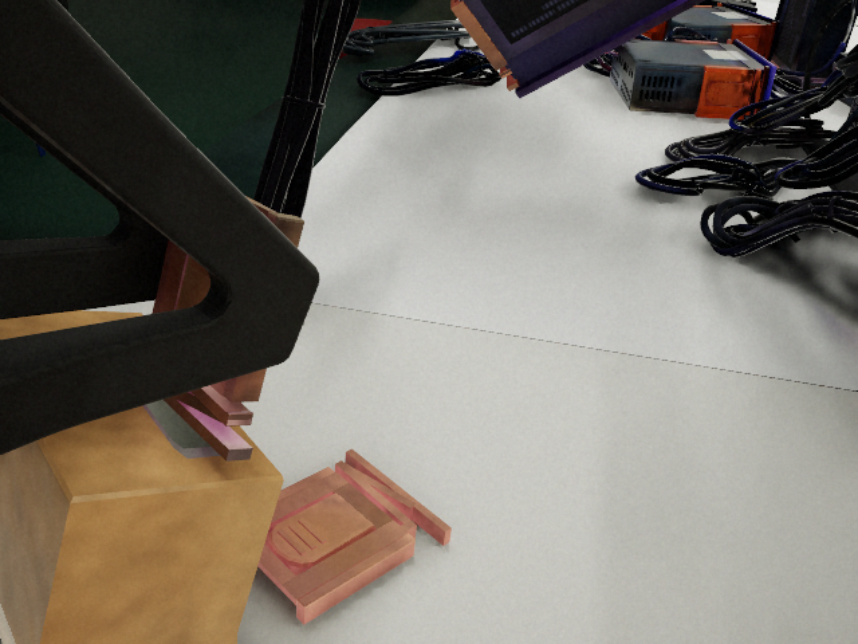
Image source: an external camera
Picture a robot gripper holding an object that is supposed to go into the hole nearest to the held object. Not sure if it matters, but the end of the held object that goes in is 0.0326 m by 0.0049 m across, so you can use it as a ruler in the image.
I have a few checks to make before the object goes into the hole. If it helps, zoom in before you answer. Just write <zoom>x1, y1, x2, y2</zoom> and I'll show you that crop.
<zoom>80, 240, 400, 560</zoom>
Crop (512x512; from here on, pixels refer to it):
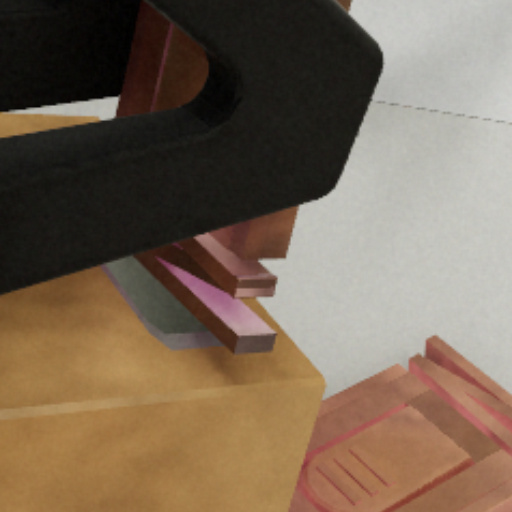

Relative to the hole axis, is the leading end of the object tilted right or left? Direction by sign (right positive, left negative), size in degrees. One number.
0.8

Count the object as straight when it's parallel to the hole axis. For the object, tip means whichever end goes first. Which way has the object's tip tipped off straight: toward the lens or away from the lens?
Toward the lens, by 4.9°.

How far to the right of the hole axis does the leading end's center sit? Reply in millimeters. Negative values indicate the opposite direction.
5.0

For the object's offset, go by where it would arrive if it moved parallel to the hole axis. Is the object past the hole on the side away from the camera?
No

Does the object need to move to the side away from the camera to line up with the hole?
Yes

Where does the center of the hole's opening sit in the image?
(128, 239)

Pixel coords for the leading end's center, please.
(172, 276)

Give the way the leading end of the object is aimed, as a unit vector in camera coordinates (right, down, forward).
[-0.28, 0.93, 0.22]

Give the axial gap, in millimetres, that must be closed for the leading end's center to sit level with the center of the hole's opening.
2.0 mm

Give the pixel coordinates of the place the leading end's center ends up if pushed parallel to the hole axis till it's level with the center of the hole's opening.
(167, 294)
